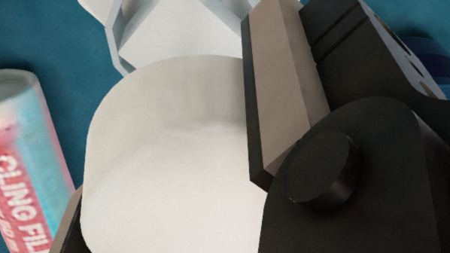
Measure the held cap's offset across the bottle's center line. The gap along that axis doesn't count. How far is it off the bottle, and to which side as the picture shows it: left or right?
4.5 mm to the right
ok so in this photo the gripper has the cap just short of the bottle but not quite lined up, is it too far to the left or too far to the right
too far to the right
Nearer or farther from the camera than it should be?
farther
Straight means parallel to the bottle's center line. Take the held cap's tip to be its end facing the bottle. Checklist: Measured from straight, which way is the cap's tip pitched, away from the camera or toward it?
The tip is pitched 6° toward the camera.
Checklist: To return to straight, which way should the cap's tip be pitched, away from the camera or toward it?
The tip should be pitched 6° away from the camera.
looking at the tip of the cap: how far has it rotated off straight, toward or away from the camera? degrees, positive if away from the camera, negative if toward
-6°
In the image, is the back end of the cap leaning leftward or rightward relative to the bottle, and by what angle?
Rightward, 7°
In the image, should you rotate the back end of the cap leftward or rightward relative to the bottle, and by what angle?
Leftward, 7°
